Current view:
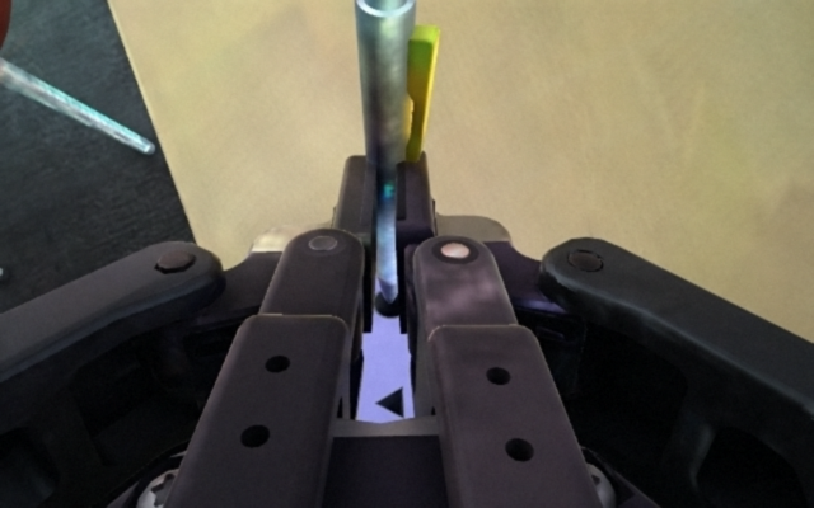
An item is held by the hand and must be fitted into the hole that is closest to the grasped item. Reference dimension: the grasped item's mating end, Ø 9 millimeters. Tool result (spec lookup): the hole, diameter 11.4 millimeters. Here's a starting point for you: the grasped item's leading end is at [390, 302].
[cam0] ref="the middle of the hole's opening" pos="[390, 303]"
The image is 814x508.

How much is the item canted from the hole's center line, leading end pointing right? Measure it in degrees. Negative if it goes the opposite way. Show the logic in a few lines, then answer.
Leading end at [390, 302]
50 mm back along its center line: [389, 238]
If it were straight, that would be at [391, 216]
The difference has a component of 1.6 px left
At about 3.69 px/mm, that's 1.6 / 3.69 = 0.4 mm
Its tail end leans asin(0.4 / 50) = 0° that way
Answer: 0
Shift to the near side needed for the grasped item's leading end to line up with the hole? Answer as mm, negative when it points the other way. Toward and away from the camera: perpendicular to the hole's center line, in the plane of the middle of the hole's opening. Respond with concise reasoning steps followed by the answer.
Leading end at [390, 302], hole at [390, 303]
Gap along the axis ≈ 1.1 mm
Pushed straight in, it lands at [390, 304]
Its miss has a component of 1.3 px to the near side
Scale that way ≈ 2.53 px/mm
Offset = 1.3 / 2.53 = 0.5 mm
Answer: -0.5
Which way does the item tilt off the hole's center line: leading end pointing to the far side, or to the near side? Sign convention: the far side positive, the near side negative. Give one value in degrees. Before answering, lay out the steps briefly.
Leading end at [390, 302]
50 mm back along its center line: [389, 238]
If it were straight, that would be at [391, 216]
The difference has a component of 21.2 px to the near side
At about 3.0 px/mm, that's 21.2 / 3.0 = 7.1 mm
Its tail end leans asin(7.1 / 50) = 8° that way, so its leading end points to the far side
Answer: 8
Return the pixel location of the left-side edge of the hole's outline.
[374, 302]
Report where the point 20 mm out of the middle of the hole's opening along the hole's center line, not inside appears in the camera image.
[391, 273]
